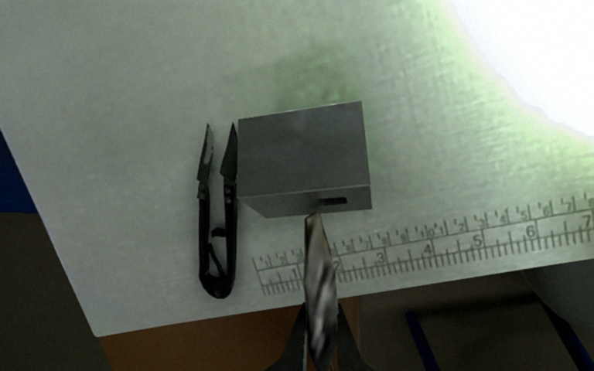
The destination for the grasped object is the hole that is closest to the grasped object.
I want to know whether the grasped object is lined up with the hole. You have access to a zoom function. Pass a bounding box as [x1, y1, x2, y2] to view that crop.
[260, 160, 390, 290]
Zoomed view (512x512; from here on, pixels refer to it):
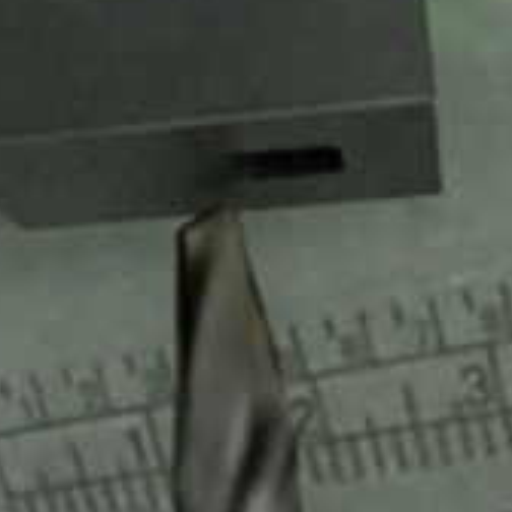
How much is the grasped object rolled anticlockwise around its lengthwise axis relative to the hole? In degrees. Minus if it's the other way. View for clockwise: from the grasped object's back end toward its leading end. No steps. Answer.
-17
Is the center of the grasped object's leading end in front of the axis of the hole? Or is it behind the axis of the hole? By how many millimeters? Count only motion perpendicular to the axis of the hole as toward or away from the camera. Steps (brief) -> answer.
Leading end at (217, 197), hole at (284, 163)
Gap along the axis ≈ 1.1 mm
Pushed straight in, it lands at (217, 187)
Its miss has a component of 19.8 px away from the viewer
Scale that way ≈ 2.78 px/mm
Offset = 19.8 / 2.78 = 7.1 mm
Final answer: Behind, 7.1 mm
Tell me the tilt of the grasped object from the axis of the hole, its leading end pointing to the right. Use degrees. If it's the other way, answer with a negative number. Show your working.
Leading end at (217, 197)
20 mm back along its center line: (226, 407)
If it were straight, that would be at (228, 408)
The difference has a component of 3.1 px to the left
At about 10.68 px/mm, that's 3.1 / 10.68 = 0.3 mm
Its back end leans asin(0.3 / 20) = 1° that way, so its leading end points to the right
Final answer: 1
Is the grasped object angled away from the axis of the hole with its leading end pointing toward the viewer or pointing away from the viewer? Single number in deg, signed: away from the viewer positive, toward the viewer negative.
-14
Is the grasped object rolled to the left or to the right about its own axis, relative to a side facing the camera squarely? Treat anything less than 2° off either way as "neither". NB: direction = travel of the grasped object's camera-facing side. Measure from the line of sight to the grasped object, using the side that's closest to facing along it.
Right
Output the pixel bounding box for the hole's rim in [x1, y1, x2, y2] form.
[221, 146, 345, 179]
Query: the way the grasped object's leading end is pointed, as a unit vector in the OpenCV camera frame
[-0.04, -1.00, 0.08]
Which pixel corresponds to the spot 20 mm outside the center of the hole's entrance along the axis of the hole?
(299, 384)
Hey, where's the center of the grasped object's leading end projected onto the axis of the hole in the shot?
(285, 174)
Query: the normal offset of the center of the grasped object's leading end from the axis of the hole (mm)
9.6 mm
